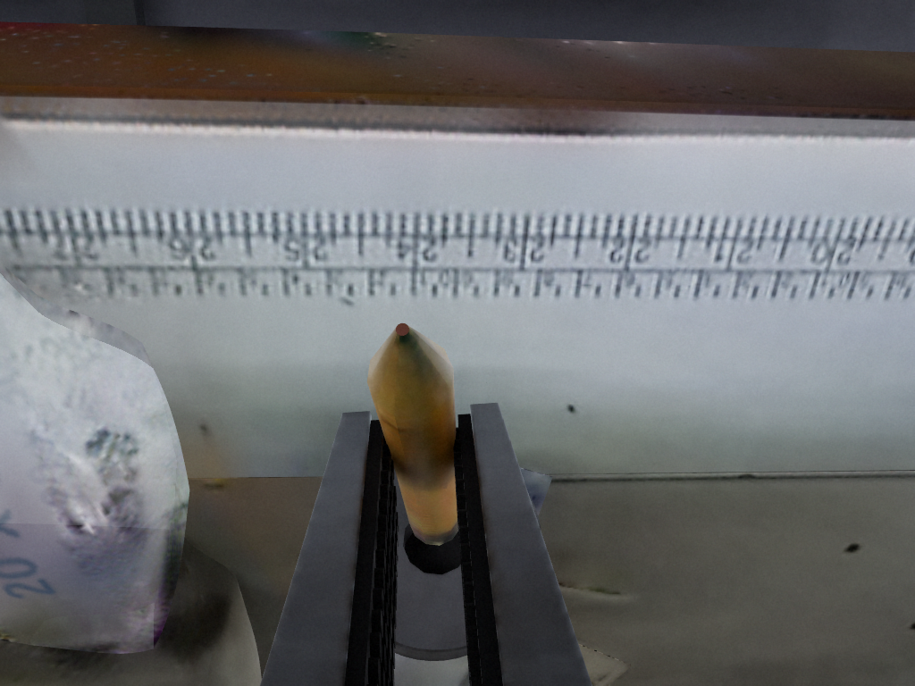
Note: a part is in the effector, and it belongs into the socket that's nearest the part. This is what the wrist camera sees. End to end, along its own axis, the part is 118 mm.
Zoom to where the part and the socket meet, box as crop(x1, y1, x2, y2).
crop(360, 400, 540, 580)
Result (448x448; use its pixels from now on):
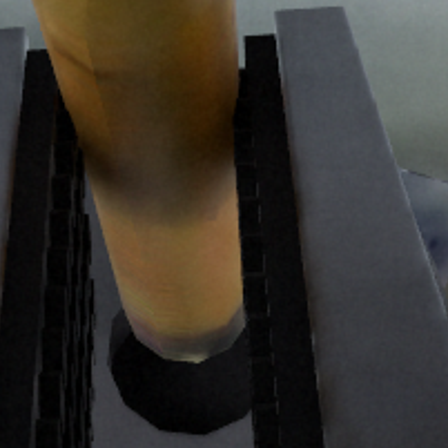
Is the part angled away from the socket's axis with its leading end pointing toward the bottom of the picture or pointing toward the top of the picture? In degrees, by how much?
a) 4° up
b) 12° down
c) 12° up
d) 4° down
a
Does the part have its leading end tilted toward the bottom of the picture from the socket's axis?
No
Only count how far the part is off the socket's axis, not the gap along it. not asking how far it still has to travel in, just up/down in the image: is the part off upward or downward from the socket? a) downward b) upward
b
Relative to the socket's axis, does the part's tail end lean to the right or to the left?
Left
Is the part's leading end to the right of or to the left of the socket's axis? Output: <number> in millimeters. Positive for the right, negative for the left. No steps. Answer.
-0.5
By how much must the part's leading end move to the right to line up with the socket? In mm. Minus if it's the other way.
0.5
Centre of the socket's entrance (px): (191, 350)
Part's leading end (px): (188, 299)
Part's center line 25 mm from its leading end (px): (179, 245)
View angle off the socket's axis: 12°
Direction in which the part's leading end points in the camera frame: [0.01, 0.35, 0.94]
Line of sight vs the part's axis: 10°
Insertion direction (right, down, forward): [-0.05, 0.41, 0.91]
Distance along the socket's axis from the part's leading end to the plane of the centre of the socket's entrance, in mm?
Hard to tell when looking along the axis: about 0 to 14 mm. A side view would settle it.
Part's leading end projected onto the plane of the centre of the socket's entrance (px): (185, 325)
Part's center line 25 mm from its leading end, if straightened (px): (196, 225)
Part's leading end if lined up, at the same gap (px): (194, 325)
